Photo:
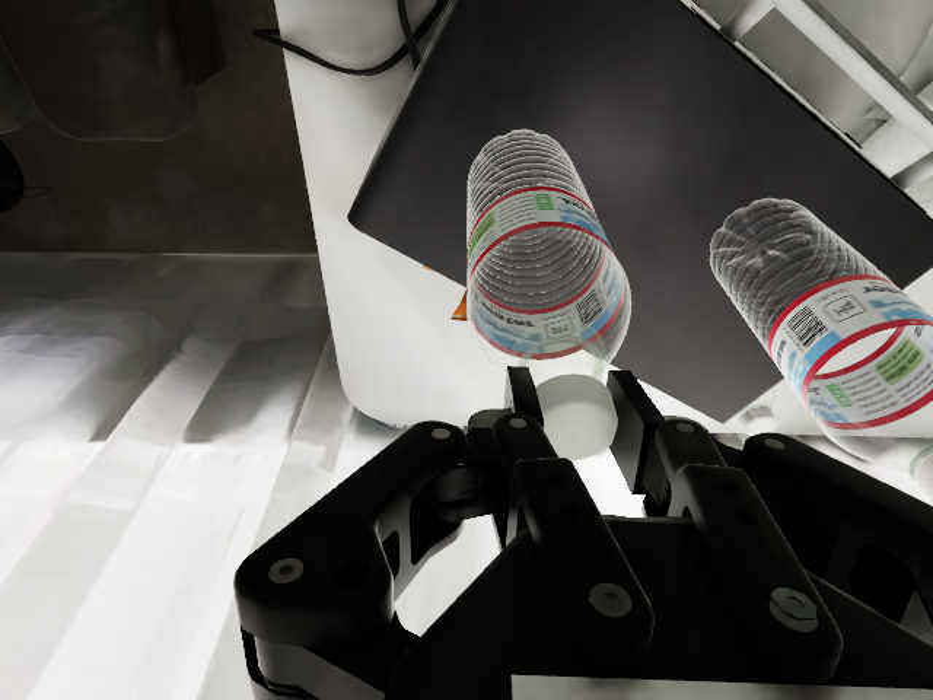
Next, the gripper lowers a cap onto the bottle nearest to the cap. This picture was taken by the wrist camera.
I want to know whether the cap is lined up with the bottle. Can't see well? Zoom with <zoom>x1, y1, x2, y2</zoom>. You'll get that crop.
<zoom>490, 300, 670, 480</zoom>
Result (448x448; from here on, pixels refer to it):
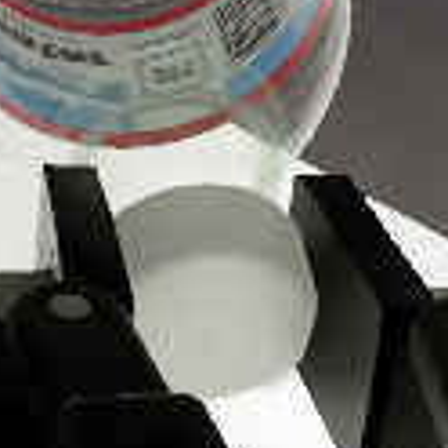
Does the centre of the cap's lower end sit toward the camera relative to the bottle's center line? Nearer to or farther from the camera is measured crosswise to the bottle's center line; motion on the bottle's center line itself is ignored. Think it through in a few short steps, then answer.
Leading end at [194, 266], bottle at [175, 178]
Gap along the axis ≈ 13.3 mm
Pushed straight on, it lands at [180, 197]
Its miss has a component of 19.4 px away from the camera
Scale that way ≈ 5.6 px/mm
Offset = 19.4 / 5.6 = 3.5 mm
Answer: No
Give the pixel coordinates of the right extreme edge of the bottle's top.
[283, 157]
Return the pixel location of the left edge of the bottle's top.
[71, 198]
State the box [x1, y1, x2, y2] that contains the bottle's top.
[69, 92, 283, 255]
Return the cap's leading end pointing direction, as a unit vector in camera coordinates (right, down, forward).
[0.01, -0.61, 0.79]
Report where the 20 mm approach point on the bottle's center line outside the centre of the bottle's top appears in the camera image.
[197, 285]
